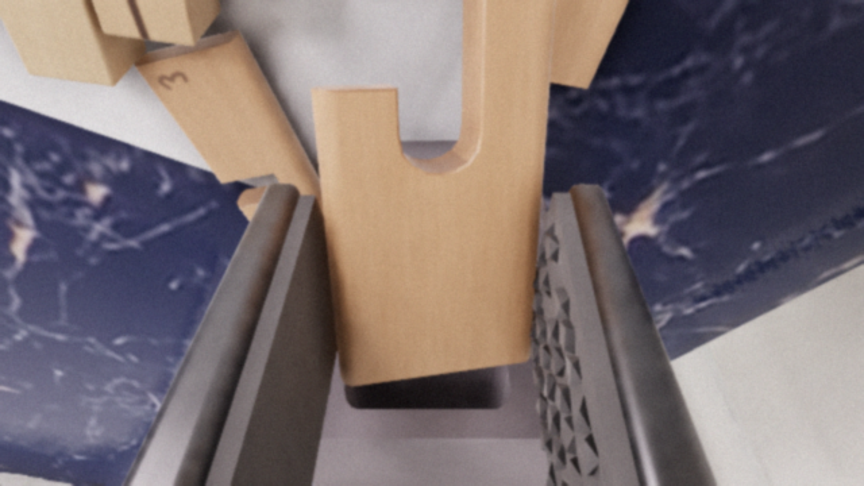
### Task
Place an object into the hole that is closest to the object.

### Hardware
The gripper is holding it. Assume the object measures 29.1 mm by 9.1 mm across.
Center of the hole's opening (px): [427, 378]
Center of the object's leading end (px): [436, 358]
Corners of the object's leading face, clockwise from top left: [339, 353], [515, 331], [536, 362], [341, 390]
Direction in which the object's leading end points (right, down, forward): [0.01, 0.93, 0.37]

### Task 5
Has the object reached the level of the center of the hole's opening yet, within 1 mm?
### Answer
No
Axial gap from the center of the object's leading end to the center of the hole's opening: 22.0 mm
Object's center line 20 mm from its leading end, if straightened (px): [433, 277]
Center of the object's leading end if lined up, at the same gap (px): [422, 316]
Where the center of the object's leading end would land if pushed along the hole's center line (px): [438, 416]

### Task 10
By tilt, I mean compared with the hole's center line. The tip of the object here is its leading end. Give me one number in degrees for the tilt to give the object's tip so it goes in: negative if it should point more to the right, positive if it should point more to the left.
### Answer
-2°

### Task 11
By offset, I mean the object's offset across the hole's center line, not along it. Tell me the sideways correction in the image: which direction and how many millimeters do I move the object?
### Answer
Left, 1.7 mm

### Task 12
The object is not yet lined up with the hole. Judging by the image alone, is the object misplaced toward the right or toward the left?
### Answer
Toward the right

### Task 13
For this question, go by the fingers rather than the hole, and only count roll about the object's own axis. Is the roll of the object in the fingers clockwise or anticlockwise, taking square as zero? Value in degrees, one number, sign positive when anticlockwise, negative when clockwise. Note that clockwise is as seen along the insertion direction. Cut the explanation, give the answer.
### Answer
14

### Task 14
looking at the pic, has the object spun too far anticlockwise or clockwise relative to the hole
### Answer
anticlockwise

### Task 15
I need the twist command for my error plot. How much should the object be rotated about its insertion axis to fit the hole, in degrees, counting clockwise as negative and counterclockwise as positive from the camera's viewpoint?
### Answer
-13°

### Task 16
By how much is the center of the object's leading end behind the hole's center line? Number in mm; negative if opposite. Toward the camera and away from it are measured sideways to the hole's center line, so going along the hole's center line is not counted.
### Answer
-7.8

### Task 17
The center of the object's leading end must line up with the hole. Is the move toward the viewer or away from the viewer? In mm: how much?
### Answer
7.8 mm away

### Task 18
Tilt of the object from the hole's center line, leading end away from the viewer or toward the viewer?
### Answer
Toward

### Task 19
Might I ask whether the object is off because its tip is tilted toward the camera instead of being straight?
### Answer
Yes
